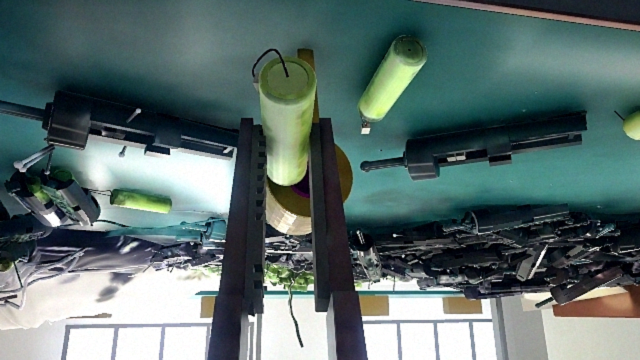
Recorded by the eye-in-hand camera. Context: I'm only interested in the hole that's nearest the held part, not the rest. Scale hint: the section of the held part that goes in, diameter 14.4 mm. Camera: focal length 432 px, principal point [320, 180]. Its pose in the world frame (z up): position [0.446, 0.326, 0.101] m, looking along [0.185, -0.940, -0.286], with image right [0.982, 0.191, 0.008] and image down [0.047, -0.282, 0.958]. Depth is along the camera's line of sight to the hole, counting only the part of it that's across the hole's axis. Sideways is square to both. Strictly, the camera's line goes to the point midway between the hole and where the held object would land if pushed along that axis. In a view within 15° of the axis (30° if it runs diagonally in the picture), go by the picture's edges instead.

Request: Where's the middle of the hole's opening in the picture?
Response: [310, 174]

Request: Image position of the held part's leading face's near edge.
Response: [277, 185]

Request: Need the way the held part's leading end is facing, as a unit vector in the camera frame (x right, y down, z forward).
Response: [-0.08, 0.42, 0.91]

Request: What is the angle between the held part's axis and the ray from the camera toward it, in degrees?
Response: 26°

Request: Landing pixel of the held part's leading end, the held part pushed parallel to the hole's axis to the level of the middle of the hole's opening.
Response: [284, 172]

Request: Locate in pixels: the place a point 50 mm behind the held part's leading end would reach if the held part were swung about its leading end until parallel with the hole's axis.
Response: [309, 106]

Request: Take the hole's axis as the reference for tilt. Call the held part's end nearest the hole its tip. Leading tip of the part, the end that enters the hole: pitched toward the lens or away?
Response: Toward the lens

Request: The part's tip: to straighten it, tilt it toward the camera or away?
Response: Away, by 5°.

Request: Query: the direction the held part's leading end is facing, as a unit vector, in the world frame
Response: [0.11, -0.98, 0.14]

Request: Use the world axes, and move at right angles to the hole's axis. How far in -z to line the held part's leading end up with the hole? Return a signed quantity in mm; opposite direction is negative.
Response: -0.4

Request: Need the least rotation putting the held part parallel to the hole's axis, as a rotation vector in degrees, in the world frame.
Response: [8, 0, -6]

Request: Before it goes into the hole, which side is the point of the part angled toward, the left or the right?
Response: It's angled toward the right.
